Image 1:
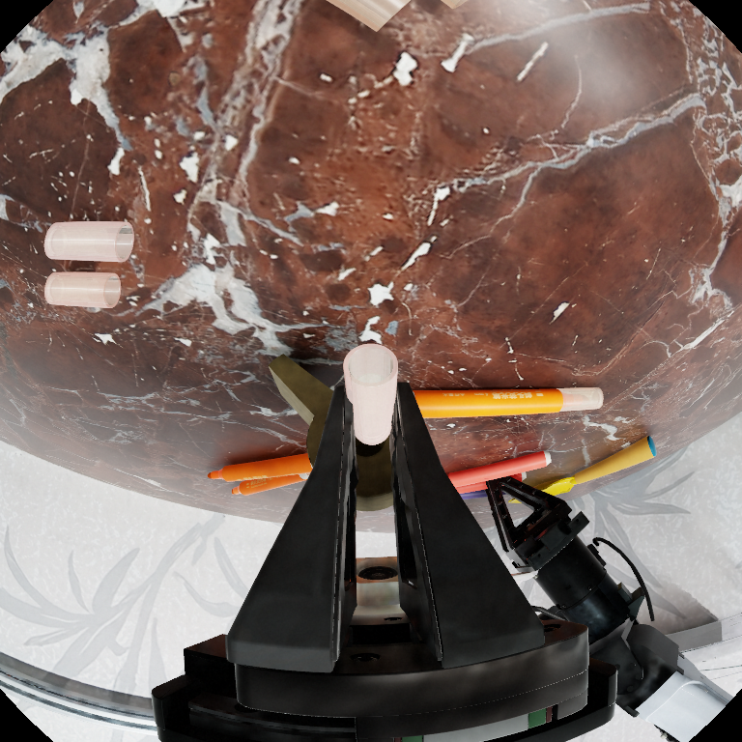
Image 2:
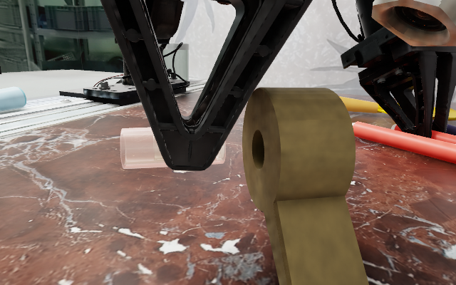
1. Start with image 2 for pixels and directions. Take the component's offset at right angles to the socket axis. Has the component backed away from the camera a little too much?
Yes
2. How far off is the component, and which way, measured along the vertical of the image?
2.3 mm toward the top
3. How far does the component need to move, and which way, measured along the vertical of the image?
2.3 mm toward the bottom
